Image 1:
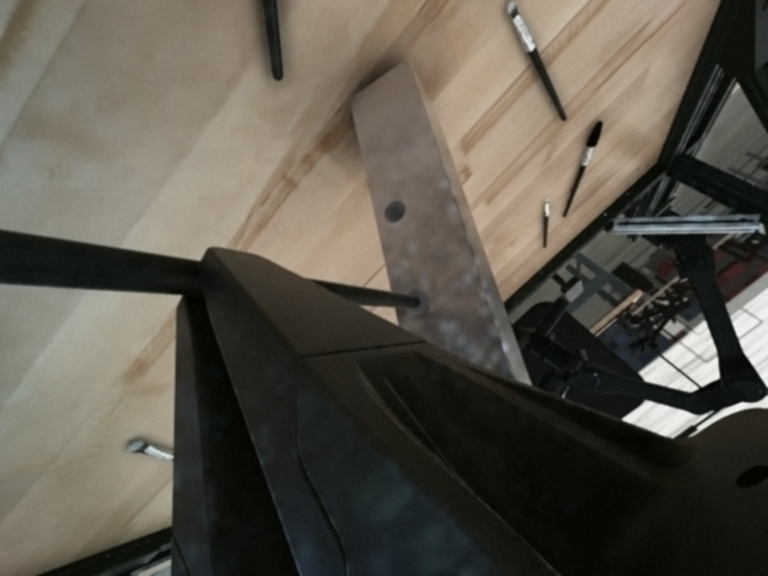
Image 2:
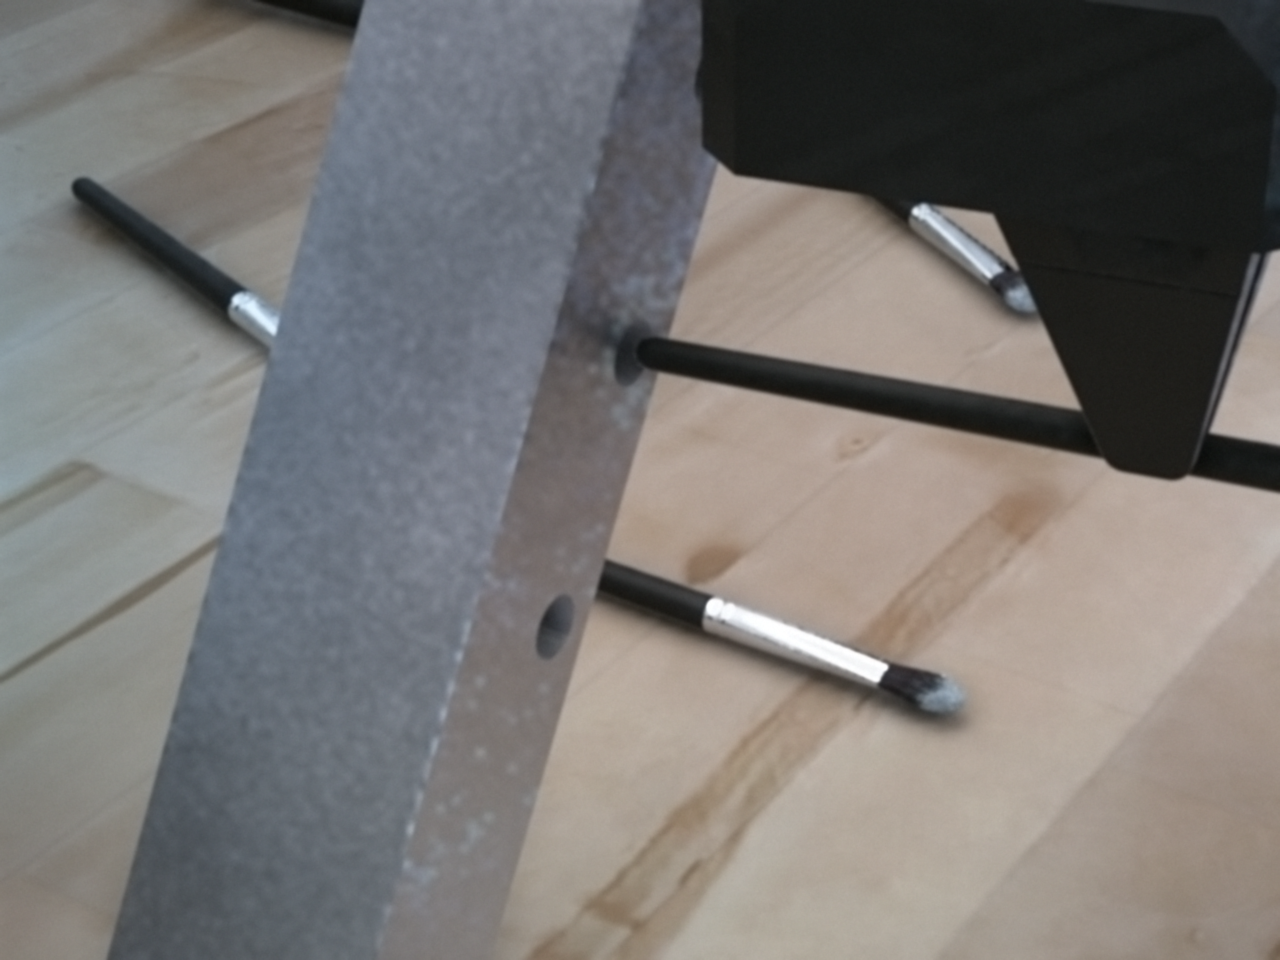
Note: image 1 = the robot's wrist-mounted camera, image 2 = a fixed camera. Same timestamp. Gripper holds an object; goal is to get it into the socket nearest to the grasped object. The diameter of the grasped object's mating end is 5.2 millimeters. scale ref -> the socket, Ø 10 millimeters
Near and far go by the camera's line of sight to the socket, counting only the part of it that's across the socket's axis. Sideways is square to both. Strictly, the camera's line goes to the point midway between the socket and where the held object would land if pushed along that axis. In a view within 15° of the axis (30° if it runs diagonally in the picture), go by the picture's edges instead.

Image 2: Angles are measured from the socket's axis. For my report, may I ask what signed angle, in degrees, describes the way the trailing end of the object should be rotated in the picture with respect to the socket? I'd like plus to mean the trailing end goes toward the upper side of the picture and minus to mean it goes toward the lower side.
-7°
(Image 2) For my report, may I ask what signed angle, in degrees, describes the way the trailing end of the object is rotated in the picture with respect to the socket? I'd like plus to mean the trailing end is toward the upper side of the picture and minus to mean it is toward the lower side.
+7°
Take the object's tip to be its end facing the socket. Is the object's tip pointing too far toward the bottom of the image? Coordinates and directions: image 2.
Yes
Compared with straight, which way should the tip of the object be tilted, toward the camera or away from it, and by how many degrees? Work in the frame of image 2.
Away from the camera, 7°
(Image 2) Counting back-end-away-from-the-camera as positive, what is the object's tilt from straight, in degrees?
7 degrees
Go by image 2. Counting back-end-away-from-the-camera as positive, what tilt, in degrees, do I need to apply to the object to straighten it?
-7 degrees
